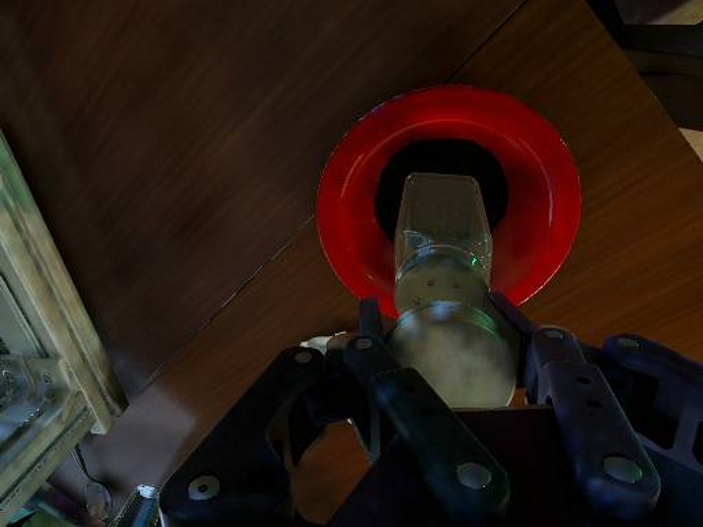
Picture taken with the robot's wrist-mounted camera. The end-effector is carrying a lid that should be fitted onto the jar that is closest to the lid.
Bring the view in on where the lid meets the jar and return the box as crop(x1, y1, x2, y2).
crop(310, 190, 540, 420)
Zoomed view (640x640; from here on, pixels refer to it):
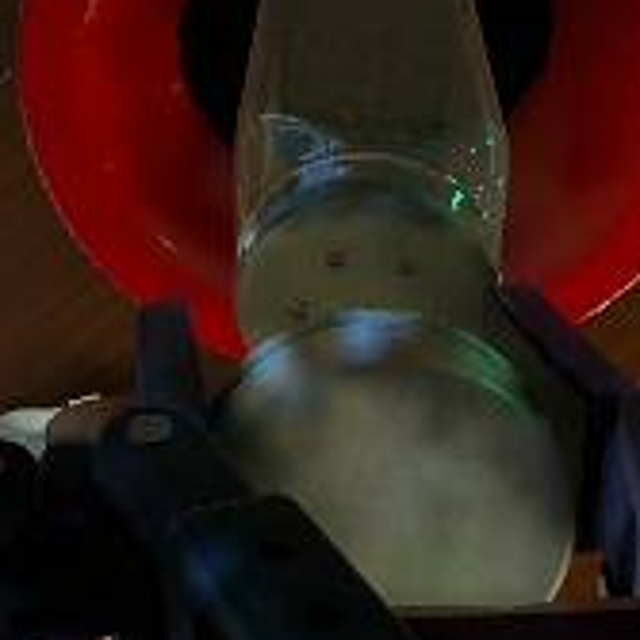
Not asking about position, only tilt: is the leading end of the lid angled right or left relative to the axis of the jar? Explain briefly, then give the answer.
Leading end at [374, 475]
10 mm back along its center line: [393, 521]
If it were straight, that would be at [378, 532]
The difference has a component of 15.7 px right
At about 8.6 px/mm, that's 15.7 / 8.6 = 1.8 mm
Its back end leans asin(1.8 / 10) = 10° that way, so its leading end points left
Final answer: Left
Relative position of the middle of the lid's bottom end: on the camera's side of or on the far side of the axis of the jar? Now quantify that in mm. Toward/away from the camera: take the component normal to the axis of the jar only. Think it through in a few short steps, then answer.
Leading end at [374, 475], jar at [366, 315]
Gap along the axis ≈ 36.0 mm
Pushed straight on, it lands at [364, 316]
Its miss has a component of 0.9 px away from the camera
Scale that way ≈ 5.35 px/mm
Offset = 0.9 / 5.35 = 0.2 mm
Final answer: 0.2 mm to the far side
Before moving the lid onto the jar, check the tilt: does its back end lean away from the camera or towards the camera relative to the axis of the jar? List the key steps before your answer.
Leading end at [374, 475]
10 mm back along its center line: [393, 521]
If it were straight, that would be at [378, 532]
The difference has a component of 9.4 px towards the camera
At about 6.21 px/mm, that's 9.4 / 6.21 = 1.5 mm
Its back end leans asin(1.5 / 10) = 9° that way, so its leading end points away from the camera
Final answer: Towards
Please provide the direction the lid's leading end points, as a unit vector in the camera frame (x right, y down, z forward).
[0.00, -0.32, 0.95]
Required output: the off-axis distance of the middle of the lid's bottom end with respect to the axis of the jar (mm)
0.3
